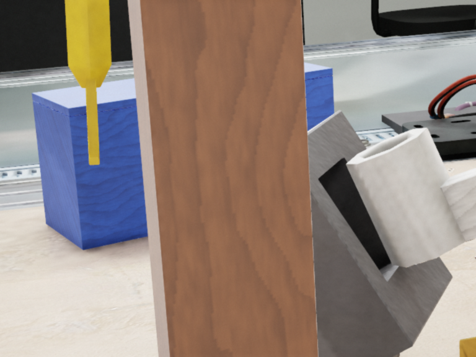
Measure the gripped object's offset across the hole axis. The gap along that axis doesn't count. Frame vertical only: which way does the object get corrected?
Toward the bottom
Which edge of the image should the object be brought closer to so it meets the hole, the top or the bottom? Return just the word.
bottom
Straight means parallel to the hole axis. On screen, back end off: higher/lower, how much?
Lower, 11°
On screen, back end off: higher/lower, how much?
Lower, 11°
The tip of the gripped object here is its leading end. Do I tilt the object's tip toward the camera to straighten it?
Yes.
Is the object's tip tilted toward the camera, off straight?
No.
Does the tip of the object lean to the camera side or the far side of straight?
It leans to the far side, by 5°.
